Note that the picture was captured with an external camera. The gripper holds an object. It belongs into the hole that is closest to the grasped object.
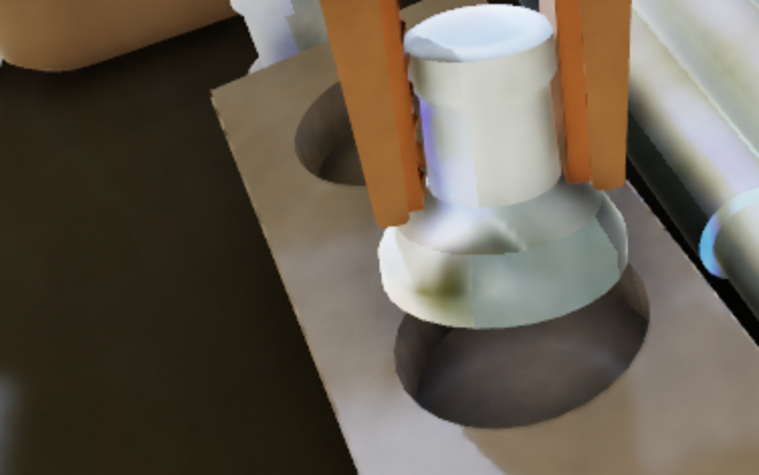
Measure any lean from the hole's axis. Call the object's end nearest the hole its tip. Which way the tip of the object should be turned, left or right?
It should be turned to the right.

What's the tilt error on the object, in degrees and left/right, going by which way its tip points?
10° left

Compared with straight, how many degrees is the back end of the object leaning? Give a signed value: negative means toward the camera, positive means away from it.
+12°

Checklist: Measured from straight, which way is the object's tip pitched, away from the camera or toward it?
The tip is pitched 12° toward the camera.

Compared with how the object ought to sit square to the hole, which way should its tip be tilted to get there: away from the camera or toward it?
Away from the camera

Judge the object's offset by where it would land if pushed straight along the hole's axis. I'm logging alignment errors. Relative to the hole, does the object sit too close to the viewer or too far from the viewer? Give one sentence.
It sits too far from the viewer.

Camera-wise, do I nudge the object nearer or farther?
nearer

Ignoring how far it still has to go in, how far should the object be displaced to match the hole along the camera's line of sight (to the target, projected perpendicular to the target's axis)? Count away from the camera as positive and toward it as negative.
-5 mm
